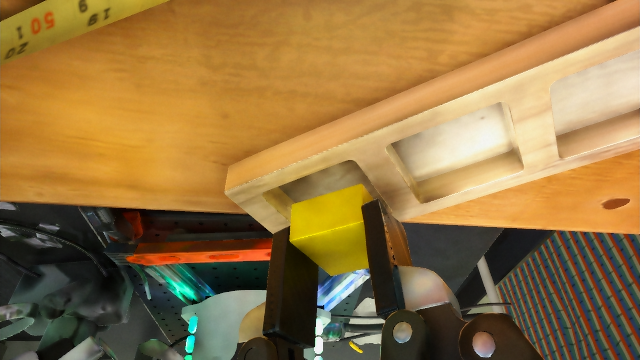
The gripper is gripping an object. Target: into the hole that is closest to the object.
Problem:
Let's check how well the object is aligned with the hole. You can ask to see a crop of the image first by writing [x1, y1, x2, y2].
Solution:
[190, 70, 460, 340]
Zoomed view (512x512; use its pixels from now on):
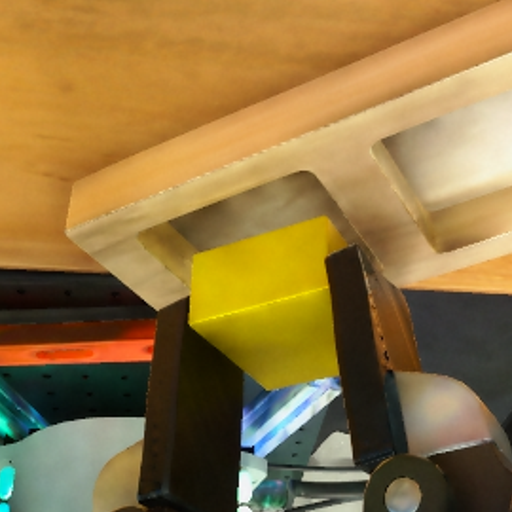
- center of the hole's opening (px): (263, 253)
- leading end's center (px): (293, 275)
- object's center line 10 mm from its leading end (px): (295, 319)
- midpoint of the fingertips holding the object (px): (283, 295)
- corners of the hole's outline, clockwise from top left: (130, 234), (309, 167), (386, 271), (227, 320)
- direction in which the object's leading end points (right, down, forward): [0.00, -0.79, 0.61]
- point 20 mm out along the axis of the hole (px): (266, 339)
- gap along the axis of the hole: 6 mm
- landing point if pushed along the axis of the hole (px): (291, 250)
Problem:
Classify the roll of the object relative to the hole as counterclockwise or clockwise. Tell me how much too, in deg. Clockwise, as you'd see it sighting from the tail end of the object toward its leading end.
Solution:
1 degree clockwise
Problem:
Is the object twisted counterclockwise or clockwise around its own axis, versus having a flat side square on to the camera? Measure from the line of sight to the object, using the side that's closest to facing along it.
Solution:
counterclockwise
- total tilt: 2 degrees
